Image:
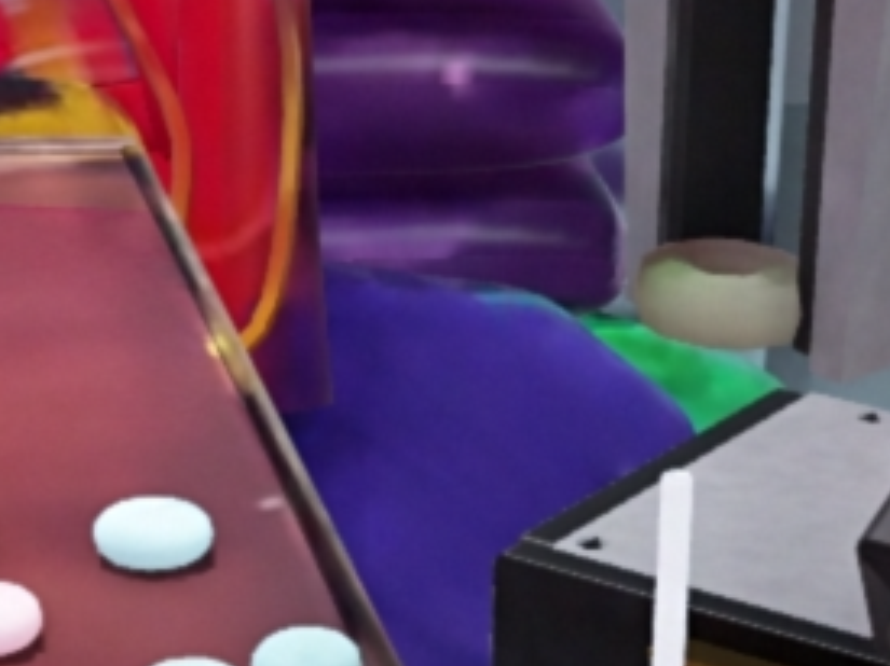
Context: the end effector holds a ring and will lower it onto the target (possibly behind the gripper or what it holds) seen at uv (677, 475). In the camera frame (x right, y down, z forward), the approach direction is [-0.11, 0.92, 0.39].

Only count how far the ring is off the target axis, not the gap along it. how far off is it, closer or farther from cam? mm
closer, 2.9 mm
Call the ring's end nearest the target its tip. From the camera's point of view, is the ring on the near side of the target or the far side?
The near side.
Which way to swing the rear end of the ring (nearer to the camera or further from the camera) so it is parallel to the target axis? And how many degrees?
0.4° nearer
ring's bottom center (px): (722, 330)
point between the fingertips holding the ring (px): (775, 318)
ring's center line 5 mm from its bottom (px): (725, 282)
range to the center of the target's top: 31.6 cm
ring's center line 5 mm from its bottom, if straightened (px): (725, 283)
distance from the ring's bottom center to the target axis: 4.6 mm
